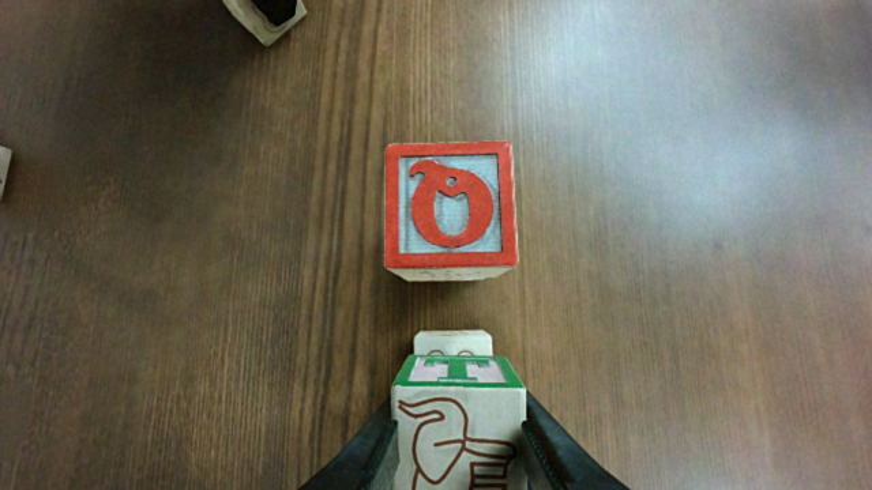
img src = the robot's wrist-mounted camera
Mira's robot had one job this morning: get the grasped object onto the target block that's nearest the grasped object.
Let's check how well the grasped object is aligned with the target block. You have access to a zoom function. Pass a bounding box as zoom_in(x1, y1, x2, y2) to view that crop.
zoom_in(380, 310, 560, 490)
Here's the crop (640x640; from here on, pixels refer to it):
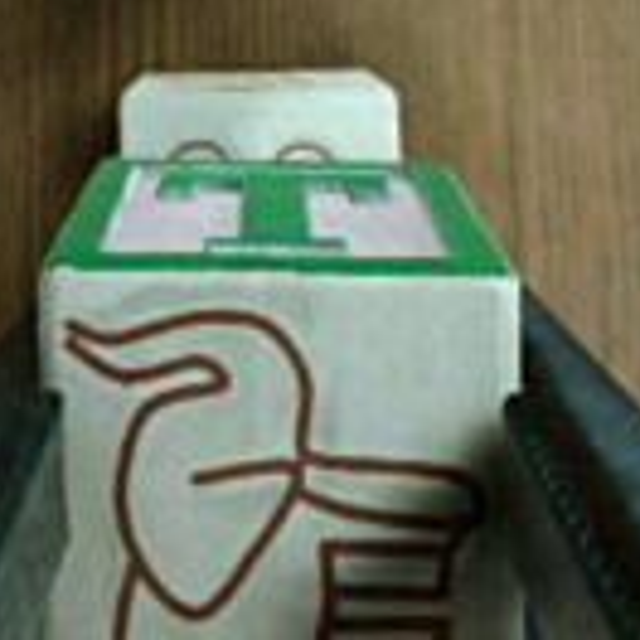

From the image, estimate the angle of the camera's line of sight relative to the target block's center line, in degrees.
12

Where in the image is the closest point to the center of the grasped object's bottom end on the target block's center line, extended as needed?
[267, 304]

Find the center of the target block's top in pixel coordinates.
[261, 239]

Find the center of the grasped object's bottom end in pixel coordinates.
[272, 340]

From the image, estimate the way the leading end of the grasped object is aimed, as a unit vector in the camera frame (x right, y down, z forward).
[0.05, 0.09, 0.99]

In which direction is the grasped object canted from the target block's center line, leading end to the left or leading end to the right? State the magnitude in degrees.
1° right

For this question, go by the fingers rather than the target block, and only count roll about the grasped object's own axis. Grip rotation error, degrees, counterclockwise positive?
-2°

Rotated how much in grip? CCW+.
-2°

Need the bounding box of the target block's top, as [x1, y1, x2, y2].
[116, 91, 414, 393]

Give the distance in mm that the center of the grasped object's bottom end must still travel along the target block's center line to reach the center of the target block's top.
Can't tell exactly when looking along the axis: roughly 16 to 31 mm. A look from the side would settle it.

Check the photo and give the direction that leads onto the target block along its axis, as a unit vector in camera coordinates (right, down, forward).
[0.03, 0.17, 0.99]

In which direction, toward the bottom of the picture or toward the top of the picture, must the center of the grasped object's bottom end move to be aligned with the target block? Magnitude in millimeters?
3 mm up

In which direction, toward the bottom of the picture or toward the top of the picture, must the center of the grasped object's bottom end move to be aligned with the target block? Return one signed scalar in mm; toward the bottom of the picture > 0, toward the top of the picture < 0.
-3

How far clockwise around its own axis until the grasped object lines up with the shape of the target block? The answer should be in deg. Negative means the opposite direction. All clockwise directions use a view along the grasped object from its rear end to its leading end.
-2

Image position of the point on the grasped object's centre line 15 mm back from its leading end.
[274, 419]

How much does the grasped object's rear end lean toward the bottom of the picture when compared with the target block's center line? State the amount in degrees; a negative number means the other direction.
5

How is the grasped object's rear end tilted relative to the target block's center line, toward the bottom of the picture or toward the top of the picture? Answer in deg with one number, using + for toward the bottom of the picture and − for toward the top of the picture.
5

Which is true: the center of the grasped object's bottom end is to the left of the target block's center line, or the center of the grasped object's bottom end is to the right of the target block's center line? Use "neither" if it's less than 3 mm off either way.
neither

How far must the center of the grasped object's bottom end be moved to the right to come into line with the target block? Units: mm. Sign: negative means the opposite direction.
0
